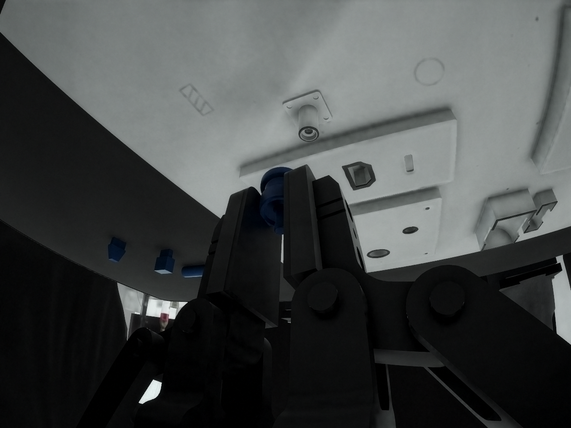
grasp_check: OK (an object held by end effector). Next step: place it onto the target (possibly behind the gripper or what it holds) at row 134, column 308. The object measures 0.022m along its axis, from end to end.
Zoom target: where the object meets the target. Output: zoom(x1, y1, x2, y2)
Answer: zoom(170, 100, 360, 290)
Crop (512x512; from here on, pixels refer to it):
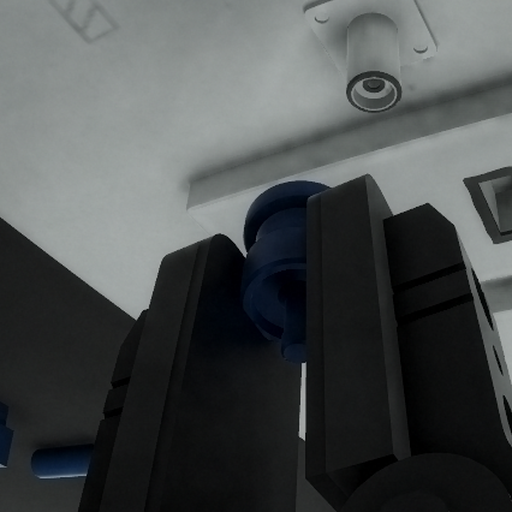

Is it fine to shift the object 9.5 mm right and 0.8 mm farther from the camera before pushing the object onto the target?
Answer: No. Swing the object's tail end 17° farther from the camera, pivoting on its leading end. Then make that move, and slide it straight on.
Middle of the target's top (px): [374, 94]
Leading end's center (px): [302, 226]
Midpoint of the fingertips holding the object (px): [303, 311]
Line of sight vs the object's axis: 36°

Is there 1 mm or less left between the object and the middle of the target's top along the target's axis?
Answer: No
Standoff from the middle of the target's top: 25.8 mm
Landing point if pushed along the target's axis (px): [310, 89]
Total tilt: 17°
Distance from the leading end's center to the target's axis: 9.6 mm
